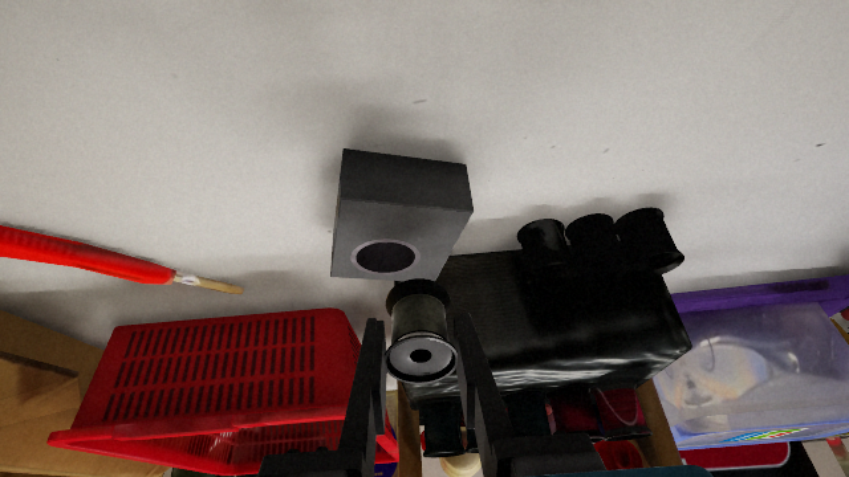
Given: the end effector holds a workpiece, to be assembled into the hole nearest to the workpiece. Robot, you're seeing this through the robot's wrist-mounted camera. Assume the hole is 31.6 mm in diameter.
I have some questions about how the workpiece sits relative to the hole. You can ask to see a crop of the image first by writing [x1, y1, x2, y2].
[270, 130, 530, 390]
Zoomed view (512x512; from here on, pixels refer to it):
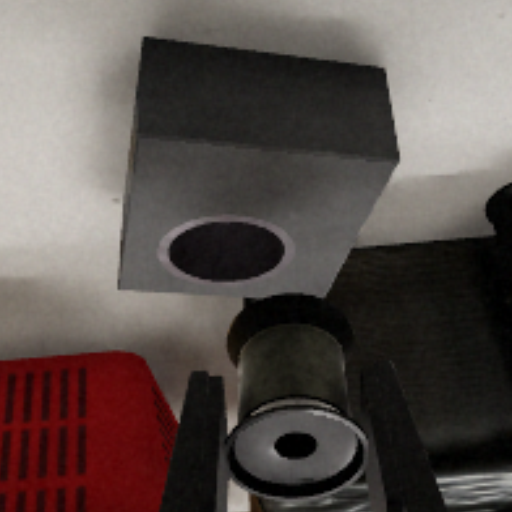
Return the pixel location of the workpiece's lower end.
(290, 340)
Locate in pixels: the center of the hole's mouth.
(226, 253)
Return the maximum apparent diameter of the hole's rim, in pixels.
116
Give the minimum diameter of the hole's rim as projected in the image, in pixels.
60
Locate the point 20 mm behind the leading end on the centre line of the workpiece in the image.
(293, 405)
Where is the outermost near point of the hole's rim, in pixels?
(223, 221)
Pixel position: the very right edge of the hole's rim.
(284, 250)
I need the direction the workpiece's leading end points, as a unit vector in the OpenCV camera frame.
[-0.05, -0.60, 0.80]
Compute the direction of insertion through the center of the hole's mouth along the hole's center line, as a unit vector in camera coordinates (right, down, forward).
[-0.07, -0.83, 0.55]
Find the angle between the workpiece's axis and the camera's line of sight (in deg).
46
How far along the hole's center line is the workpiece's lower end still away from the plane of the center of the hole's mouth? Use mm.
32 mm
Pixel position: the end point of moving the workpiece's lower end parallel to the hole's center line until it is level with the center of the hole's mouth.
(283, 231)
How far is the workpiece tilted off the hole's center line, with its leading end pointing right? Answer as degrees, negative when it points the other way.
1
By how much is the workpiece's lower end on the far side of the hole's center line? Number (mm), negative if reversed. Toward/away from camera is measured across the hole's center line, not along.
-10
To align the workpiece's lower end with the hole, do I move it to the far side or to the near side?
Far side
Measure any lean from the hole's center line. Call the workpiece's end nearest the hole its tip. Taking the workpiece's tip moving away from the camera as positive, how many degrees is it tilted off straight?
19°
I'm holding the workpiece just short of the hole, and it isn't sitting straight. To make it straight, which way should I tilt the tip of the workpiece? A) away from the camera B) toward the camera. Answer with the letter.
B
